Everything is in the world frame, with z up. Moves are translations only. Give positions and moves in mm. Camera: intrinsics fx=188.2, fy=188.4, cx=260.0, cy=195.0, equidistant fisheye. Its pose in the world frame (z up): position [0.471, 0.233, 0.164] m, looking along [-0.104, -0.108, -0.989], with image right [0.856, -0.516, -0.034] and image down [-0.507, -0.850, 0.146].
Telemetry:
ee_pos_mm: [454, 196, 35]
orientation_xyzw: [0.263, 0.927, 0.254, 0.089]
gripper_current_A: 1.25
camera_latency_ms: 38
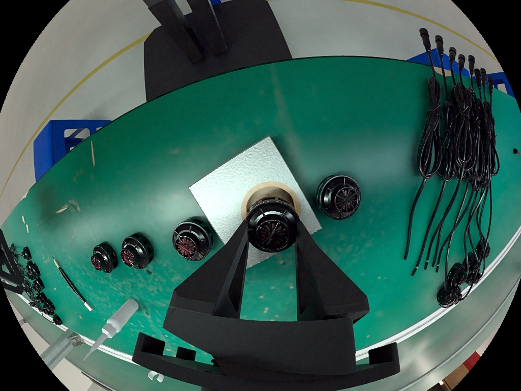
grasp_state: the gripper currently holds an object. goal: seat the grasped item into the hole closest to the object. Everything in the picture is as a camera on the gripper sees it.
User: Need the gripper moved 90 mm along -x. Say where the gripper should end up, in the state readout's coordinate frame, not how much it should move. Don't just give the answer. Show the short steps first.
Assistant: Now at [454, 196, 35]
Move by [-90, 0, 0]
x: 454 - 90 = 364
y: 196 + 0 = 196
z: 35 + 0 = 35
Answer: [364, 196, 35]
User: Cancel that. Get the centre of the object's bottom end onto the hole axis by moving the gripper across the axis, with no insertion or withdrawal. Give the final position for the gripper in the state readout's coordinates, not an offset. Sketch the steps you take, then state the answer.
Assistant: Now at [454, 196, 35]
Move by [2, 6, 0]
x: 454 + 2 = 456
y: 196 + 6 = 202
z: 35 + 0 = 35
Answer: [456, 202, 35]
